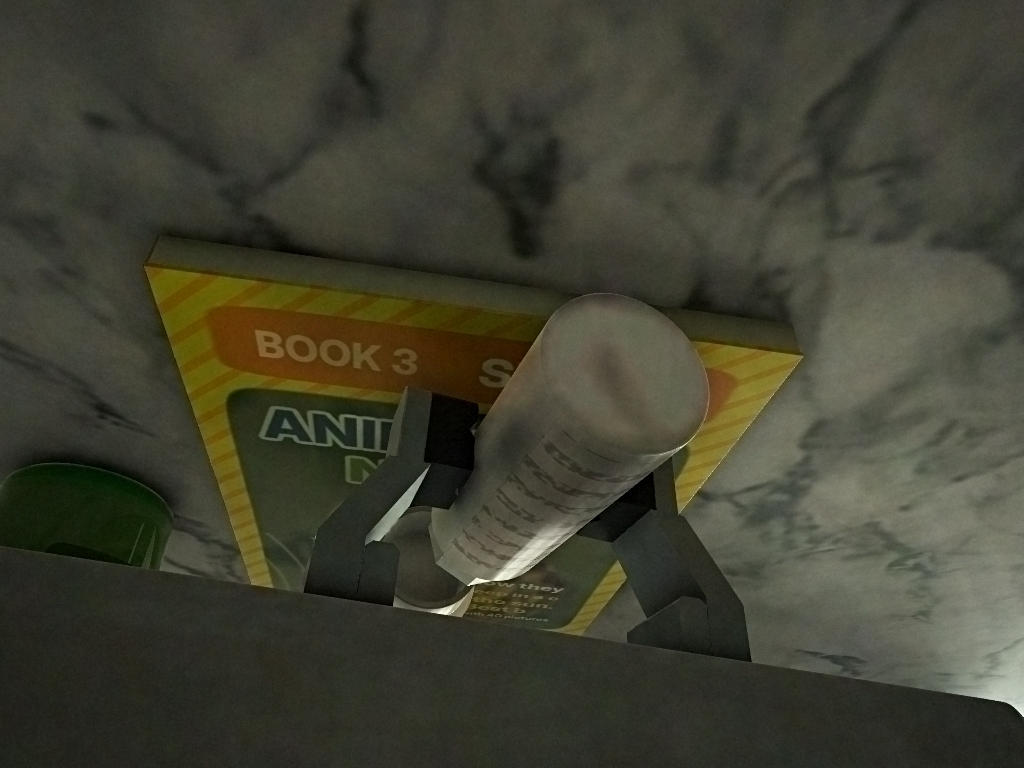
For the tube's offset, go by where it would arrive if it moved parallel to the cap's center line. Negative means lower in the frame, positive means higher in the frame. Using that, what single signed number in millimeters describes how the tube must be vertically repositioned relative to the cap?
+1.6 mm
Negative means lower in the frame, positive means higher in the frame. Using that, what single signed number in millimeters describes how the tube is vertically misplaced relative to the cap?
-1.6 mm
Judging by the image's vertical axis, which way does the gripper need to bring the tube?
Up
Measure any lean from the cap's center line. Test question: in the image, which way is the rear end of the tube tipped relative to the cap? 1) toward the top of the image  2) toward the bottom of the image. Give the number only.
2
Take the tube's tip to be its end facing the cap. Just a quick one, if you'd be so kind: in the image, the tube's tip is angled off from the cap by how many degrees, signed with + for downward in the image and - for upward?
-7°
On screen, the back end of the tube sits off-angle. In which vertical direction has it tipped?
Down
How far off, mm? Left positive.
-7.5 mm
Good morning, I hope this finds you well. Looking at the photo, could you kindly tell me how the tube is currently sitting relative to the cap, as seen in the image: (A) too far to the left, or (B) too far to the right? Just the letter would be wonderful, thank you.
B
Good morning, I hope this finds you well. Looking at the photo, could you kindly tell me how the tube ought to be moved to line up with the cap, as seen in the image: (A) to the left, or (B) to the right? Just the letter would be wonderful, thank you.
A
